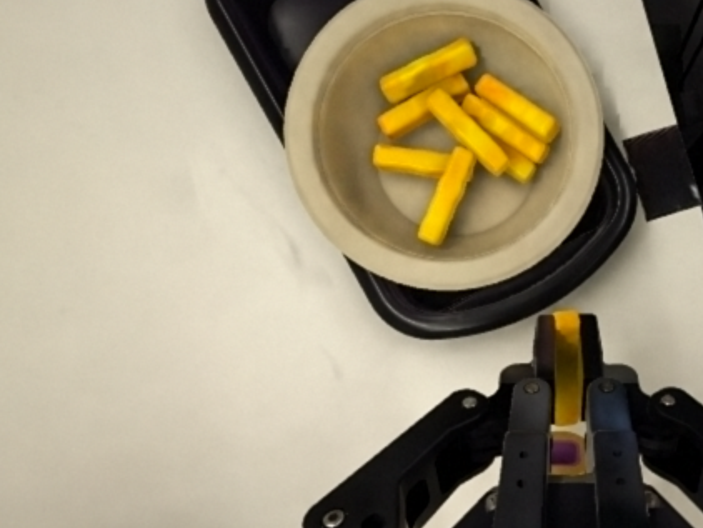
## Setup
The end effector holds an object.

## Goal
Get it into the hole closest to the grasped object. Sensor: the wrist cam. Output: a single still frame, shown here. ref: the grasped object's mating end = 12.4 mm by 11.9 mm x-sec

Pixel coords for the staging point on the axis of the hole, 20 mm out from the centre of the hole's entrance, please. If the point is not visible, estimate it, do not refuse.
(562, 420)
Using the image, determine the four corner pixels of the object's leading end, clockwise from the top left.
(549, 410), (574, 408), (579, 426), (553, 429)
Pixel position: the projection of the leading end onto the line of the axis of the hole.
(563, 410)
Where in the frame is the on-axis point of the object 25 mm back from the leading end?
(565, 374)
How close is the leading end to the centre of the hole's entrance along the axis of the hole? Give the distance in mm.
25.7 mm
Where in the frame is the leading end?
(564, 418)
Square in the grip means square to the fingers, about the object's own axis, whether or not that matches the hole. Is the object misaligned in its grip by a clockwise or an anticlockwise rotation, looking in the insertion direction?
Anticlockwise
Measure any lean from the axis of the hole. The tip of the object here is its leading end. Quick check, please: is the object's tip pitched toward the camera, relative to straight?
No
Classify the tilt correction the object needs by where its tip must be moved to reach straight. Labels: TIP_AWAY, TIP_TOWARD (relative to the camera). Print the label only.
TIP_TOWARD
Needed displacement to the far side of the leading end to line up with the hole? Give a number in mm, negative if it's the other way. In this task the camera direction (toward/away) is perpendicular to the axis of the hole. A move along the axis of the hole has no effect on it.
5.1
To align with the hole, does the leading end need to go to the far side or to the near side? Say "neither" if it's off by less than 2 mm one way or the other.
Far side
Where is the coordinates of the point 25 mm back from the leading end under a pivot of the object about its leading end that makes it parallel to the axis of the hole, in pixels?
(566, 371)
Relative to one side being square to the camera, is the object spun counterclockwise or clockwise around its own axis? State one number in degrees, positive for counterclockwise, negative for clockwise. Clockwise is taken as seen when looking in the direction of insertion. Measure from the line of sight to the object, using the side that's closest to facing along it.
11
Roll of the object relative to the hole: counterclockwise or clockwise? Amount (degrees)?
7 degrees counterclockwise
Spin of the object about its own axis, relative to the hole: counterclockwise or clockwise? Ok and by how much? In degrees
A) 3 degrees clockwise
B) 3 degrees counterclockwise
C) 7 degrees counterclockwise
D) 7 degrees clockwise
C
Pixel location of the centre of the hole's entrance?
(561, 453)
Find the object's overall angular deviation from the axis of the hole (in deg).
4
